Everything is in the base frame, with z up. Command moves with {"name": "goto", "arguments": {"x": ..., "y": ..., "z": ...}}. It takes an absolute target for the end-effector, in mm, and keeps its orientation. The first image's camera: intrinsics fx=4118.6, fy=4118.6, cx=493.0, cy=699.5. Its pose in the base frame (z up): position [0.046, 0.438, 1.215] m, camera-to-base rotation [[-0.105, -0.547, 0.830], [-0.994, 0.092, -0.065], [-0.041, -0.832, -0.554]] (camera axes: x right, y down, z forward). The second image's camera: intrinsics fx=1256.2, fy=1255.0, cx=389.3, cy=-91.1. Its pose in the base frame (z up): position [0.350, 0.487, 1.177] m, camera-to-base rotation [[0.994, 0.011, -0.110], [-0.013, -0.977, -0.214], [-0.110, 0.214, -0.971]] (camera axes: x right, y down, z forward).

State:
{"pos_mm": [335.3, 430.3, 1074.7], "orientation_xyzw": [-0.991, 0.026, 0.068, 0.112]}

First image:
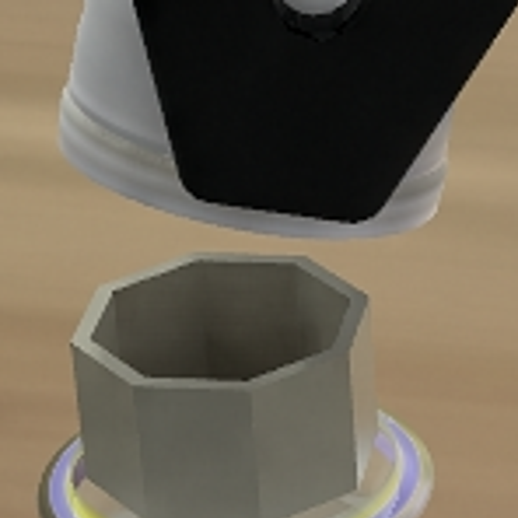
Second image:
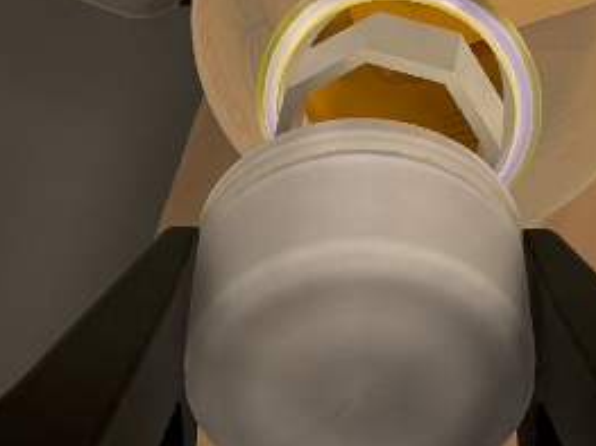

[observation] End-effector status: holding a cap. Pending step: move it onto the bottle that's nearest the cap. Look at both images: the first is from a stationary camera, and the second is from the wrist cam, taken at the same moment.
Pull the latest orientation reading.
[-0.991, 0.026, 0.068, 0.112]
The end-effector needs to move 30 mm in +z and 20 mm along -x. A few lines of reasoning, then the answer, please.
Now at [335.3, 430.3, 1074.7]
Move by [-20.0, 0.0, 30.0]
x: 335.3 - 20.0 = 315.3
y: 430.3 + 0.0 = 430.3
z: 1074.7 + 30.0 = 1104.7
Answer: {"name": "goto", "arguments": {"x": 315.3, "y": 430.3, "z": 1104.7}}
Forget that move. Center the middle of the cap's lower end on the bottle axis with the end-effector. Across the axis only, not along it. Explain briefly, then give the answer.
Now at [335.3, 430.3, 1074.7]
Move by [0.5, 3.1, 0.0]
x: 335.3 + 0.5 = 335.8
y: 430.3 + 3.1 = 433.4
z: 1074.7 + 0.0 = 1074.7
Answer: {"name": "goto", "arguments": {"x": 335.8, "y": 433.4, "z": 1074.7}}
